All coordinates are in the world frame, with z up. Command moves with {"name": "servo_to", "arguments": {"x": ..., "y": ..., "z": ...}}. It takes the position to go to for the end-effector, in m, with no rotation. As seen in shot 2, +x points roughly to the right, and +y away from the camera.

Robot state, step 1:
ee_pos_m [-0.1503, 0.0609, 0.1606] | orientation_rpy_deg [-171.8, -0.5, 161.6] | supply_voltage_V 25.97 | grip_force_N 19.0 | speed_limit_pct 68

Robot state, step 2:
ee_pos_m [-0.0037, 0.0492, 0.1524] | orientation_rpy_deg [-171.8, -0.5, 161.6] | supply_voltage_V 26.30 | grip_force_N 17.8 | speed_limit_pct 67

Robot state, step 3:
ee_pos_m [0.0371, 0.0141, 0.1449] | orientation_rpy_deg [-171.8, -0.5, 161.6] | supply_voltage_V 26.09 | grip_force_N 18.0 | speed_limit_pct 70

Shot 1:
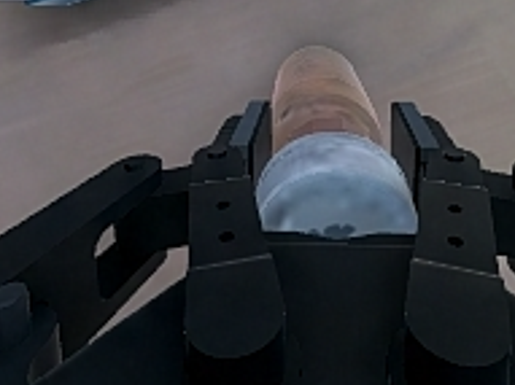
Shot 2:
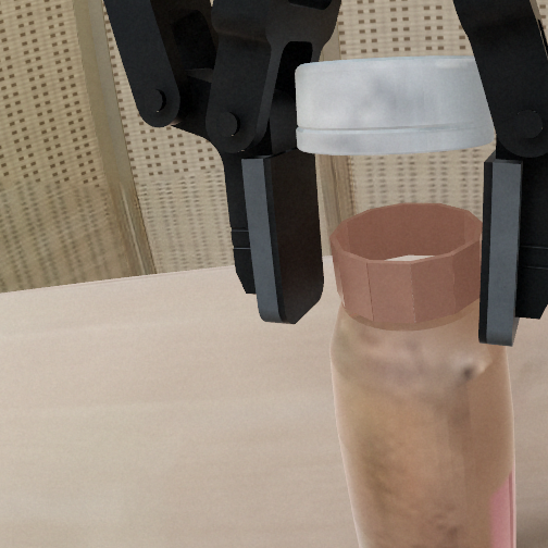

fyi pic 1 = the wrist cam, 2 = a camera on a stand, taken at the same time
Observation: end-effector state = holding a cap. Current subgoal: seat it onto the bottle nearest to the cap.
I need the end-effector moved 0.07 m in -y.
{"name": "servo_to", "arguments": {"x": 0.0371, "y": -0.0559, "z": 0.1449}}
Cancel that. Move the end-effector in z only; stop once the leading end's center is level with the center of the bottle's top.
{"name": "servo_to", "arguments": {"x": 0.0371, "y": 0.0141, "z": 0.1234}}
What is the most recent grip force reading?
18.0 N
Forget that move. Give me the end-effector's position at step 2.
[-0.0037, 0.0492, 0.1524]
